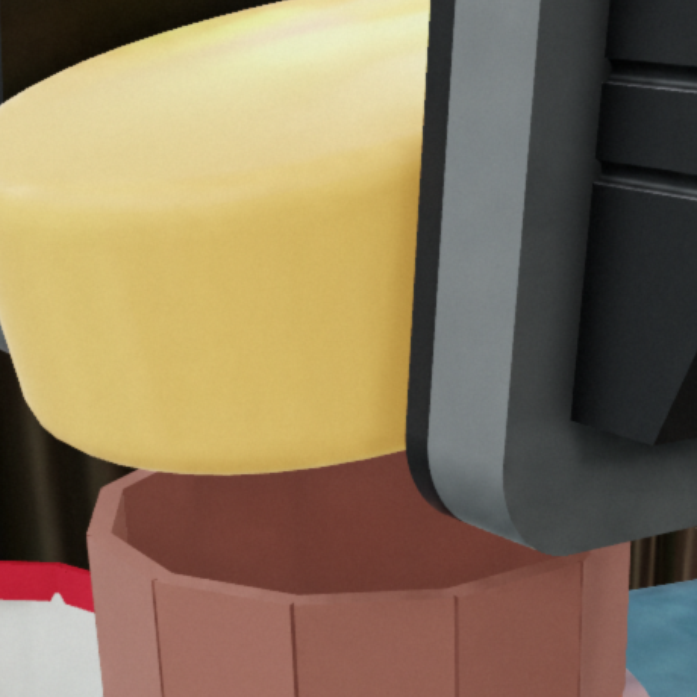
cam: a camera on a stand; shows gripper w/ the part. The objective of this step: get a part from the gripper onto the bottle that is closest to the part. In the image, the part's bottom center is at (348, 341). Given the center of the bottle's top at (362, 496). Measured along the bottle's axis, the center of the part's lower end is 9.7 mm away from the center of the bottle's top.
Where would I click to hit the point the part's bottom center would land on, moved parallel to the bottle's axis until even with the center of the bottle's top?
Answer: (352, 496)
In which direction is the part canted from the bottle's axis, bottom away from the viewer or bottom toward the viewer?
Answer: Away
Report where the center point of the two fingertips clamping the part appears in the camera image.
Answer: (340, 319)
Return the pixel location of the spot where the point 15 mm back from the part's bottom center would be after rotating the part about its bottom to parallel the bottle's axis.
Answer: (342, 76)
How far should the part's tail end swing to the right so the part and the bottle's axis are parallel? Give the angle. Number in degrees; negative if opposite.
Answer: 10.2
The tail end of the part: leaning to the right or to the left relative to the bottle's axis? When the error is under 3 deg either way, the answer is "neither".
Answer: Left
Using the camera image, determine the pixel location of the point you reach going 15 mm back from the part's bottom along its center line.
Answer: (293, 86)
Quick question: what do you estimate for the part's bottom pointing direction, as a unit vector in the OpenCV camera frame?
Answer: [0.16, 0.83, 0.53]
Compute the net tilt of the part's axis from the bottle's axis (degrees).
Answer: 12.5 deg
